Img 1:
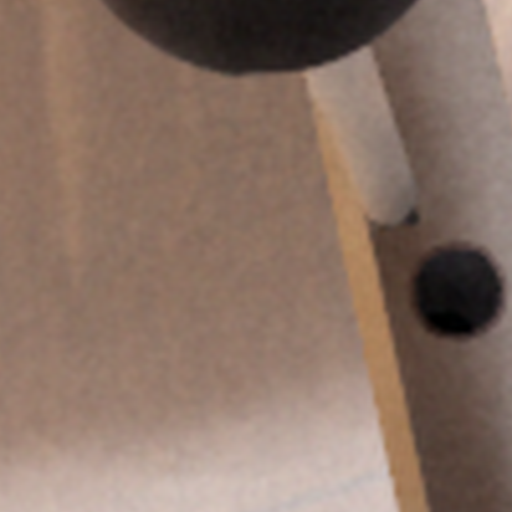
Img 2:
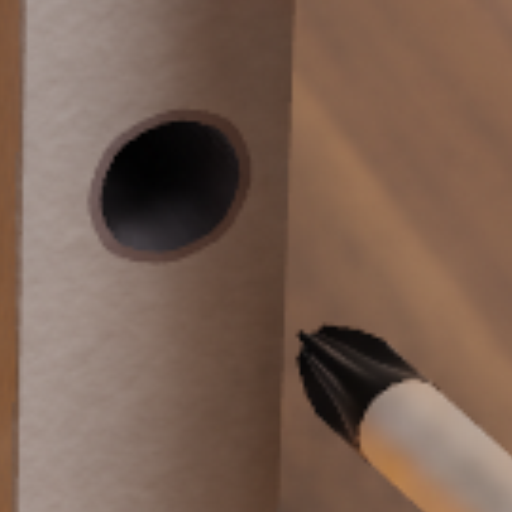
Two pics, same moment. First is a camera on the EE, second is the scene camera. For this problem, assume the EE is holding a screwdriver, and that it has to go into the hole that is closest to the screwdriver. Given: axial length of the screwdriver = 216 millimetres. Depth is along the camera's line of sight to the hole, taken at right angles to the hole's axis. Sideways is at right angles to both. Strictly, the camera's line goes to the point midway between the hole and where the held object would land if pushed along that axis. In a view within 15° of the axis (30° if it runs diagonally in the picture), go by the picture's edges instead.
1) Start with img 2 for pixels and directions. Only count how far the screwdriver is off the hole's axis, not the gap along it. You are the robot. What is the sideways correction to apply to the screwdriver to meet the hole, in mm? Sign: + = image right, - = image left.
-1.0 mm

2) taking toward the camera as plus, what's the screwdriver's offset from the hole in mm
-9.0 mm

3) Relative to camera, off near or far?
Far

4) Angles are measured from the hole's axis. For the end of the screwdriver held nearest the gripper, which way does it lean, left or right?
right

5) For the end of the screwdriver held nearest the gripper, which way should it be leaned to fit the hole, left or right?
left
